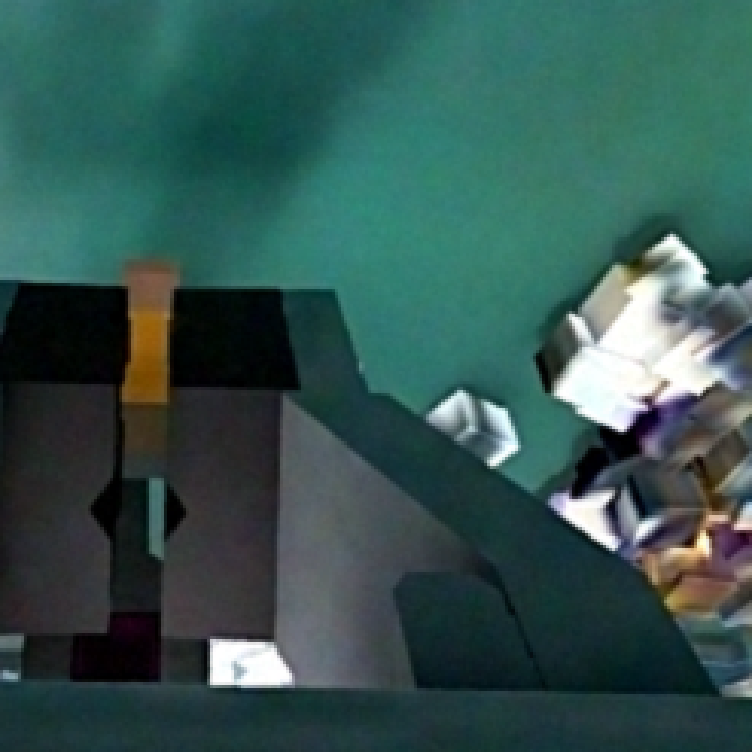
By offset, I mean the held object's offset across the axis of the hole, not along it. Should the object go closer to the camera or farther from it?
Closer
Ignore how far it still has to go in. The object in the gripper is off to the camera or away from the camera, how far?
Away from the camera, 9 mm.
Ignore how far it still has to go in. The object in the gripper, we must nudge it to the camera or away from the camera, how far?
To the camera, 9 mm.
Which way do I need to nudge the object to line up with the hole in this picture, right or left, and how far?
Left, 2 mm
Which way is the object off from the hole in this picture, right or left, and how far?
Right, 2 mm
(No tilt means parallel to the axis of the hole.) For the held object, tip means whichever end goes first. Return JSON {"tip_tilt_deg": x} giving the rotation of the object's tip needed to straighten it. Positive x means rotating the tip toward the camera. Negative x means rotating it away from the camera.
{"tip_tilt_deg": -22}
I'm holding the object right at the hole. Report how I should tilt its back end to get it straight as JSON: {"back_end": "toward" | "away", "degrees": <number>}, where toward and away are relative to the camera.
{"back_end": "toward", "degrees": 22}
